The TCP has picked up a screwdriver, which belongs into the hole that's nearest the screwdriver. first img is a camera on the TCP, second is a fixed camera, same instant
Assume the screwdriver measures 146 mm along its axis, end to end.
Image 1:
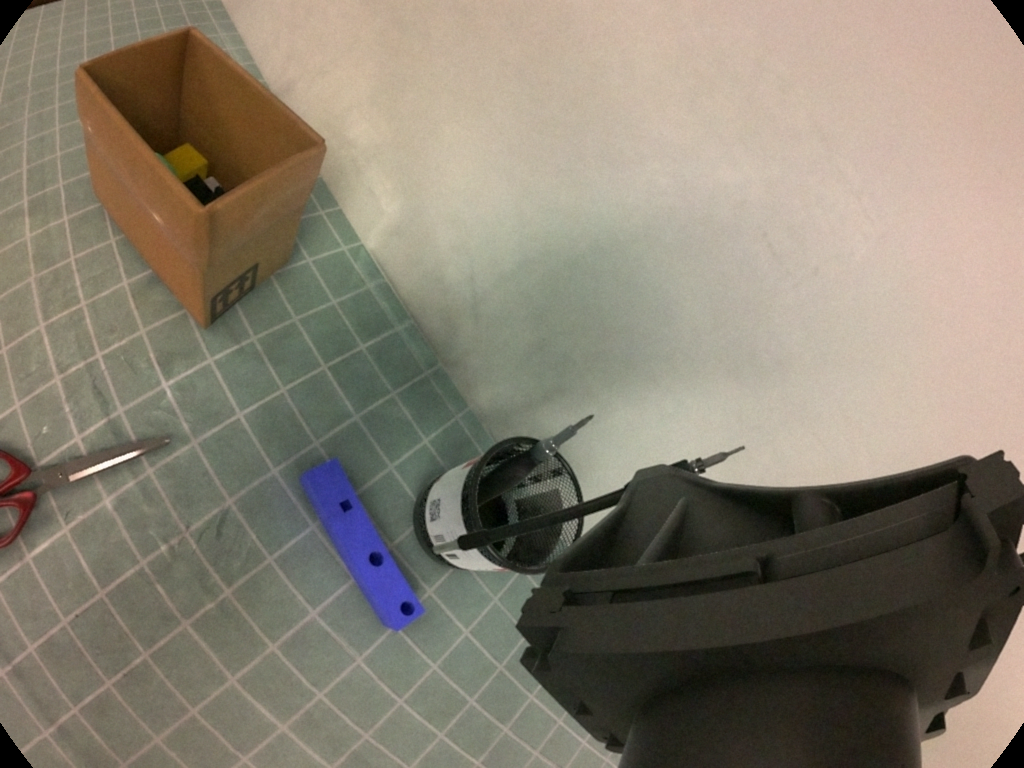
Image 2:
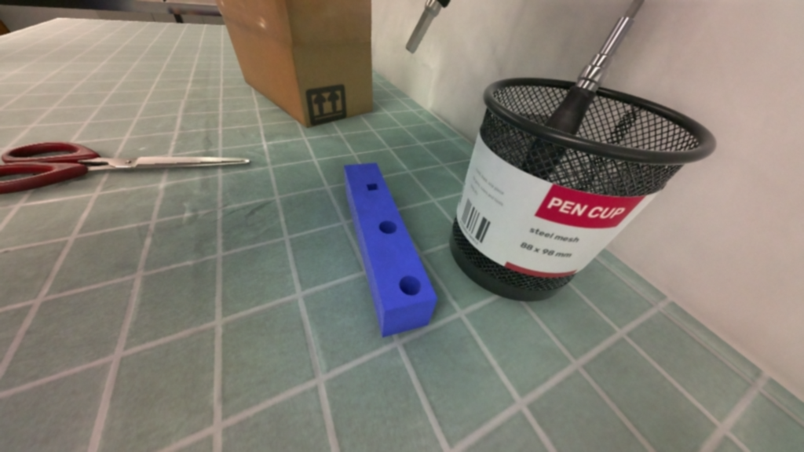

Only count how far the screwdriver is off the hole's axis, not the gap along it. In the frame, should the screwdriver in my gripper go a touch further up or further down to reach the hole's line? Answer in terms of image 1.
down
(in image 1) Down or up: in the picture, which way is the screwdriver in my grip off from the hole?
up
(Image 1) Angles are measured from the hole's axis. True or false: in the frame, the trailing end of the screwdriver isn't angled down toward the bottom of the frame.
True
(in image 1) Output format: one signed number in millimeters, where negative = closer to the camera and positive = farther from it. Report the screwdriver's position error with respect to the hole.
2.4
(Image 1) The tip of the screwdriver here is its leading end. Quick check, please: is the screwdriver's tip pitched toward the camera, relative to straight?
Yes
